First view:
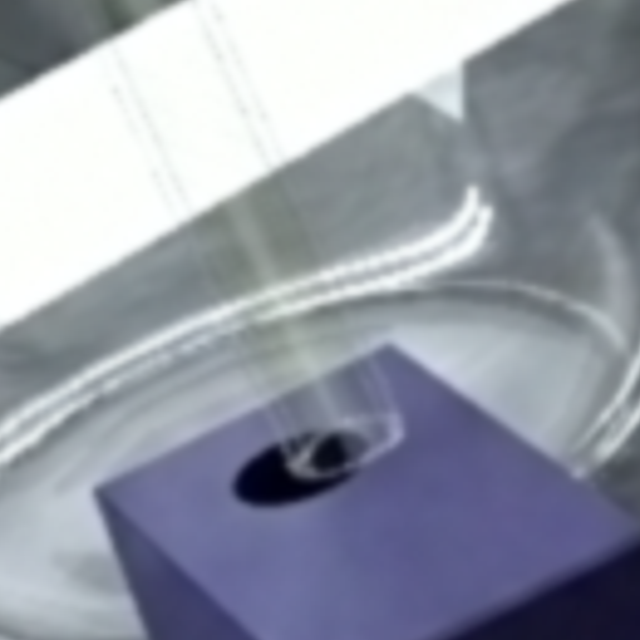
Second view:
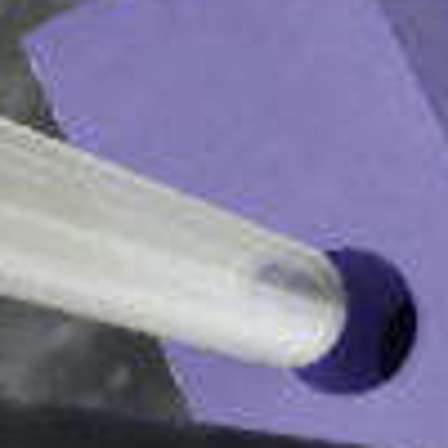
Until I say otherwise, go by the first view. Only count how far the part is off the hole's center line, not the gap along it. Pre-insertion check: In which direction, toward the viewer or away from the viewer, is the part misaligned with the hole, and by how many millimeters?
Toward the viewer, 2 mm
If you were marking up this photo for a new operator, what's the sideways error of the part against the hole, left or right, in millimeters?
Right, 4 mm
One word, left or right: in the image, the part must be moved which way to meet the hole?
left
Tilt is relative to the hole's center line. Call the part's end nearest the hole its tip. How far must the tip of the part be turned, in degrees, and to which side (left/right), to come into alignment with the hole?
5 degrees, left
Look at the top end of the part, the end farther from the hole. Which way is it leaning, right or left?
Left
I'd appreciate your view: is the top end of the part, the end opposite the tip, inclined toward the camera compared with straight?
No
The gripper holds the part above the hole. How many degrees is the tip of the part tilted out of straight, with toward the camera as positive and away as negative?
+3°
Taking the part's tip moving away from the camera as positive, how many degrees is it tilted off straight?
-3°
